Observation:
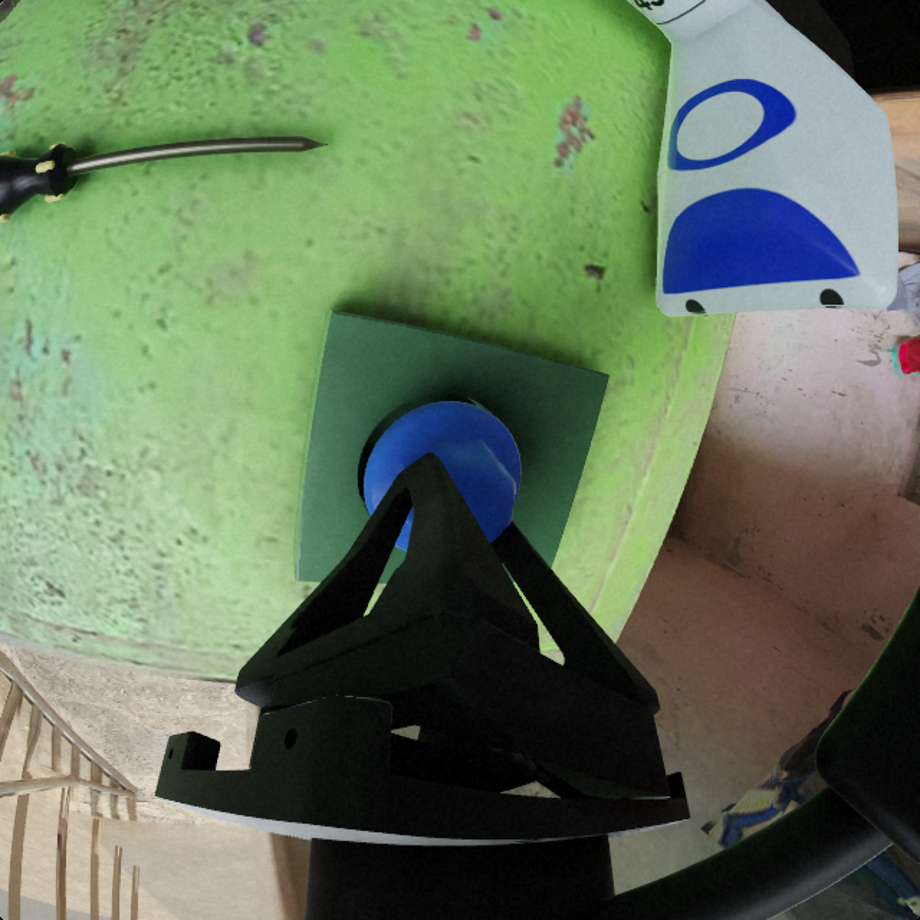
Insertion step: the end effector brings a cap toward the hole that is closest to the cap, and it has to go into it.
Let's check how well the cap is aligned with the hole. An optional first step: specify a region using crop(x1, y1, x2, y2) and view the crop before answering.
crop(280, 300, 570, 590)
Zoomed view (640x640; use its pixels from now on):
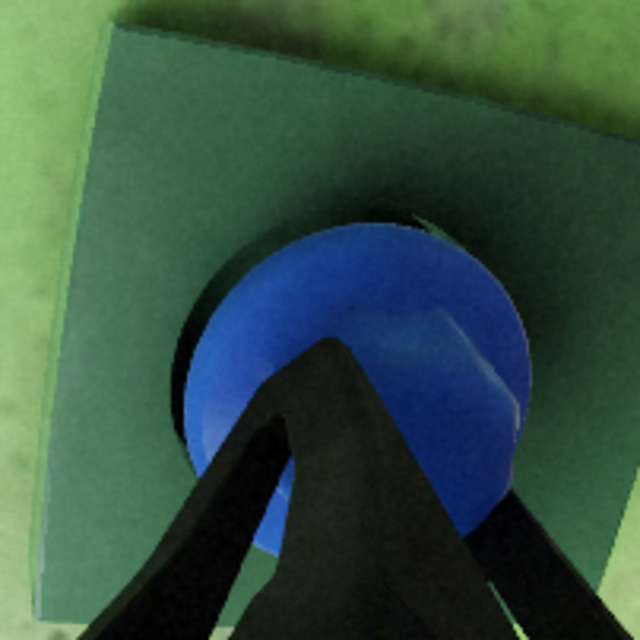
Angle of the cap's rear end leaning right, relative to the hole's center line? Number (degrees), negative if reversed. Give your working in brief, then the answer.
Leading end at (362, 401)
20 mm back along its center line: (408, 452)
If it were straight, that would be at (410, 454)
The difference has a component of 1.9 px left
At about 6.81 px/mm, that's 1.9 / 6.81 = 0.3 mm
Its rear end leans asin(0.3 / 20) = 1° that way, so its leading end points right
=> -1
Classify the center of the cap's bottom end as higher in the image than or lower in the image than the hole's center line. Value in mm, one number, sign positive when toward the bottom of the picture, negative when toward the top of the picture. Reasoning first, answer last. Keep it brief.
Leading end at (362, 401), hole at (346, 382)
Gap along the axis ≈ 12.8 mm
Pushed straight in, it lands at (337, 373)
Its miss has a component of 10.6 px toward the top of the picture
Scale that way ≈ 5.57 px/mm
Offset = 10.6 / 5.57 = 1.9 mm
=> -1.9
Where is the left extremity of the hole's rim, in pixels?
(170, 407)
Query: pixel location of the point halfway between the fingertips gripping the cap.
(387, 433)
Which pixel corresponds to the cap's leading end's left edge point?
(184, 426)
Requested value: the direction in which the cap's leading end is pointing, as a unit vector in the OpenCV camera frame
[-0.35, -0.31, 0.88]
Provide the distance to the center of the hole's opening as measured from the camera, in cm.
16.6 cm
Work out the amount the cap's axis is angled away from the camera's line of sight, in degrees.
28
